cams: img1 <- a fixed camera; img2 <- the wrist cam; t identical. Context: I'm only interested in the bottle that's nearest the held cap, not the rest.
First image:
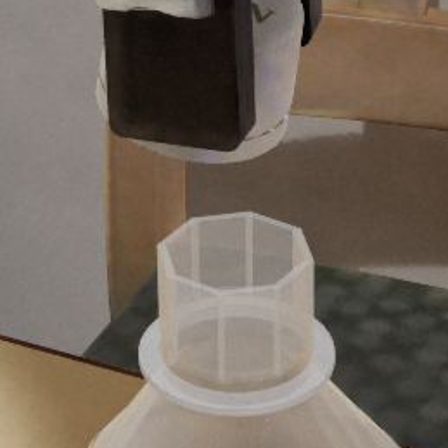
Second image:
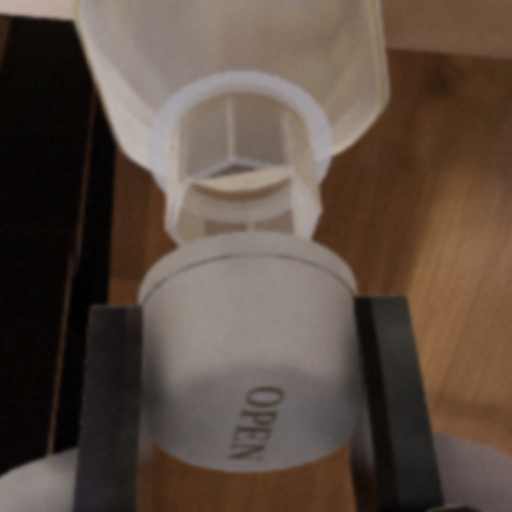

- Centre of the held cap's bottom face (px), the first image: (191, 107)
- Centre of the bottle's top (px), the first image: (234, 252)
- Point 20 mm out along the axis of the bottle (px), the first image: (233, 147)
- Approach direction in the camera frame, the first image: [0.05, 0.85, 0.53]
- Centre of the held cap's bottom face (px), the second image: (247, 297)
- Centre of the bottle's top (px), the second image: (242, 220)
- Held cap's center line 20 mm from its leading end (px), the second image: (253, 419)
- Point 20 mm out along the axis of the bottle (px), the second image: (246, 303)
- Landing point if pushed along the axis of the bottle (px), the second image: (242, 186)
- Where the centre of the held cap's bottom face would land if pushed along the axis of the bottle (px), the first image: (194, 246)

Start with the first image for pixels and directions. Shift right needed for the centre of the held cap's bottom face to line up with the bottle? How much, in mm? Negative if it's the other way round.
+7

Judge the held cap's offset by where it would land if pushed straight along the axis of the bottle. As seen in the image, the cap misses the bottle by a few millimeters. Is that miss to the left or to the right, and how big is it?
To the left, 7 mm

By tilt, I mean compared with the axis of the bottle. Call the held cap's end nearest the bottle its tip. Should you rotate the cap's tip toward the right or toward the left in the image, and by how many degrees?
Toward the right, 11°

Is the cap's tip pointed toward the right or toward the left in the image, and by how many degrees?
Toward the left, 11°

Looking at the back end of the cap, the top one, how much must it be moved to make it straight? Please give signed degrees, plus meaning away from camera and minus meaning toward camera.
+3°

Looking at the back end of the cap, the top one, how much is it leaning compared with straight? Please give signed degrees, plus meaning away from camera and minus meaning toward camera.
-3°

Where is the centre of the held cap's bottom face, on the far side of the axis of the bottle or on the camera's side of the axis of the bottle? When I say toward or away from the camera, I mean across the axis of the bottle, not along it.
Far side

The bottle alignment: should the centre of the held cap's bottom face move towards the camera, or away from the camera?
Towards

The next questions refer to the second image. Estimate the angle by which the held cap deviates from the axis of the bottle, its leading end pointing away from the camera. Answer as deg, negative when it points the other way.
-11

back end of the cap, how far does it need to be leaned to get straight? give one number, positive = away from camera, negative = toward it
-11°
